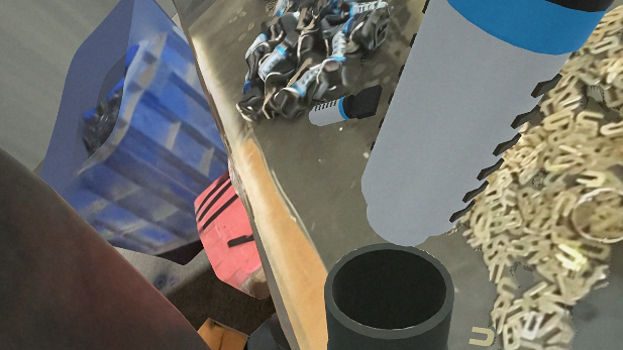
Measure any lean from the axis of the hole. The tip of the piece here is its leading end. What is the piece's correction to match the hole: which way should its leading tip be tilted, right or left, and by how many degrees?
Right, 19 degrees
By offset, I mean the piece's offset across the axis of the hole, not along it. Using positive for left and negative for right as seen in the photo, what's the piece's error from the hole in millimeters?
-1 mm
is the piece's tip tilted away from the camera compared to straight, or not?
yes
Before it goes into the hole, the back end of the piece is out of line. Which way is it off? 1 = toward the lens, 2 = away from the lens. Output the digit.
1
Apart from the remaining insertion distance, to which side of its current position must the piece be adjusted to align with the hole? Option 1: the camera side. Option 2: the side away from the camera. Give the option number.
1
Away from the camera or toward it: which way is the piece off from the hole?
away
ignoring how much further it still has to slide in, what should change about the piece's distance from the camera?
make it closer
